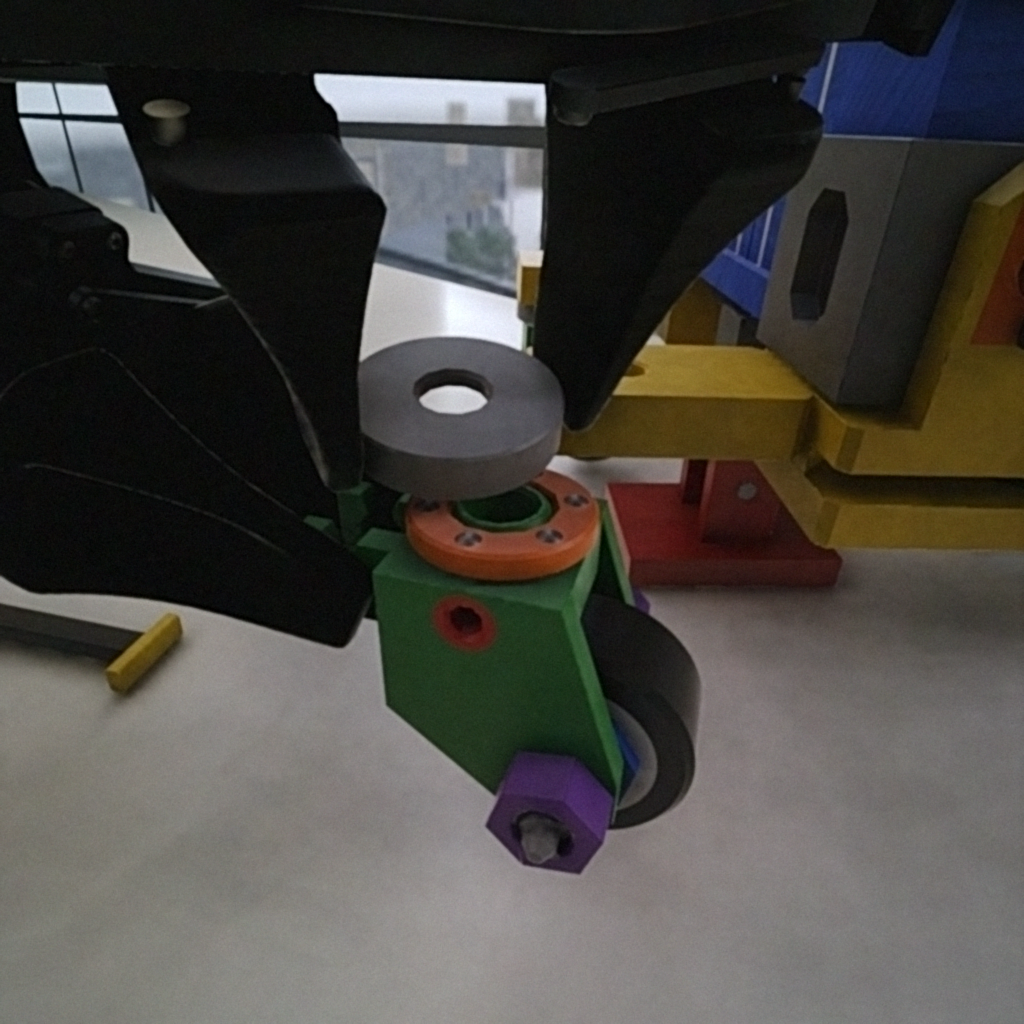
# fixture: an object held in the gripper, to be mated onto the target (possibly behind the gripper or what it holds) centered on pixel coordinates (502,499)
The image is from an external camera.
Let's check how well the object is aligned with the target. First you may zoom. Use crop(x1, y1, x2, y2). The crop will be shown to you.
crop(180, 220, 630, 670)
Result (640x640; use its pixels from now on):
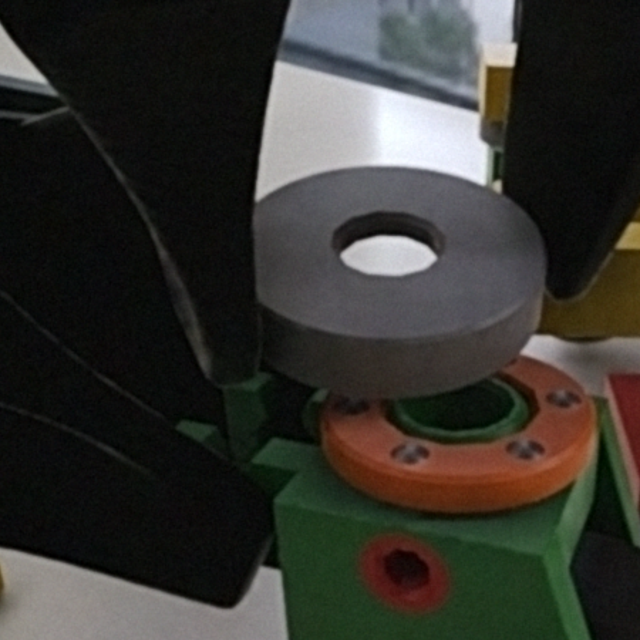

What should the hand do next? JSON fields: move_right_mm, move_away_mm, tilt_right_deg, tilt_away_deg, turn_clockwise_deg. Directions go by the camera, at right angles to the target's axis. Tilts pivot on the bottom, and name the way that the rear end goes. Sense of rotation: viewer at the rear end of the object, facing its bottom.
{"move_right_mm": 10.4, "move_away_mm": -15.6, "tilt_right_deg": -1, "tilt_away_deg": 13, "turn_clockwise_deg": 0}
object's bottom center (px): (388, 299)
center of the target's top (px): (459, 397)
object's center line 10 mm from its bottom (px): (388, 244)
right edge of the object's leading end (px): (539, 302)
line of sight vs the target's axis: 61°
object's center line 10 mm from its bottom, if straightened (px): (387, 237)
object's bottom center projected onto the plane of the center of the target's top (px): (390, 350)
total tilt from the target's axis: 13°
